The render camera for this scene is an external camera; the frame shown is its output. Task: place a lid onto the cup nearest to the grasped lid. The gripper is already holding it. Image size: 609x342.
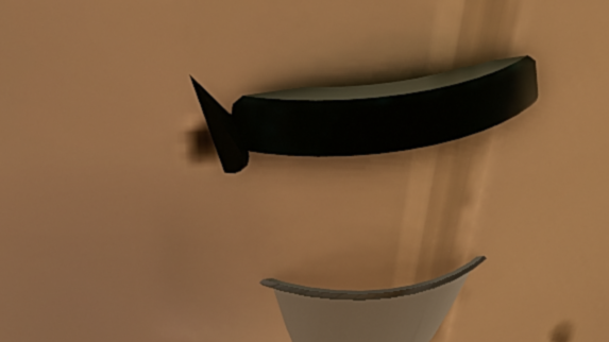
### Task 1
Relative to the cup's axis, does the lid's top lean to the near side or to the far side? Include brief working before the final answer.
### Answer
Leading end at [345, 60]
10 mm back along its center line: [342, 10]
If it were straight, that would be at [349, 12]
The difference has a component of 1.1 px to the far side
At about 1.93 px/mm, that's 1.1 / 1.93 = 0.6 mm
Its top leans asin(0.6 / 10) = 3° that way, so its leading end points to the near side
Final answer: far side
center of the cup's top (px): [339, 179]
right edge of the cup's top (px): [510, 194]
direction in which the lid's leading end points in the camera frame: [0.04, 0.83, 0.55]
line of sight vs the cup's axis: 57°
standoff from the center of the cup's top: 28.8 mm
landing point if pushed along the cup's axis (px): [334, 180]
